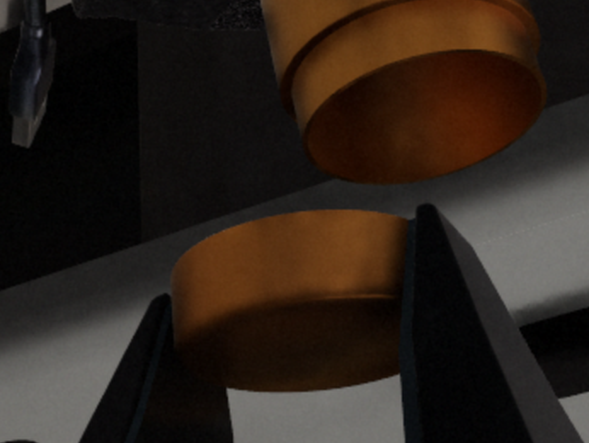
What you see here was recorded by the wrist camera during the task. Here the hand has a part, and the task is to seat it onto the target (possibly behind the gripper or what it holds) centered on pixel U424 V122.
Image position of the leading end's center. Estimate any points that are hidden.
(306, 269)

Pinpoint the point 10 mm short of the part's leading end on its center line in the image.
(316, 348)

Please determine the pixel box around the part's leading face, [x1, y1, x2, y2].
[170, 208, 443, 319]

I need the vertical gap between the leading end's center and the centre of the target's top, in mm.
14.1 mm

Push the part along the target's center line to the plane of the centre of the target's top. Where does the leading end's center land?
(286, 170)

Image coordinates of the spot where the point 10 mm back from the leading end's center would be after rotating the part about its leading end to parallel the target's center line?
(322, 346)

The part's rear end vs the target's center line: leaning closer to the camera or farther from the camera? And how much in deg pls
Farther, 1 degree

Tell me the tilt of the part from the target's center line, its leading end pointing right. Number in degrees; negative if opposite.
4

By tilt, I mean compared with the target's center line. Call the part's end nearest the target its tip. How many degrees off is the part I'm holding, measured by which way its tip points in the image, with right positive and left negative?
4°

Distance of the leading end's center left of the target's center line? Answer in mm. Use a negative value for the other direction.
18.1

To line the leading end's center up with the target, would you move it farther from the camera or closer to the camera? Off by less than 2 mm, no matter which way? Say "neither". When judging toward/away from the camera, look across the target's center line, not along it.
Closer

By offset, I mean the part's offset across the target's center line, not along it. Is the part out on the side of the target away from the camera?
Yes
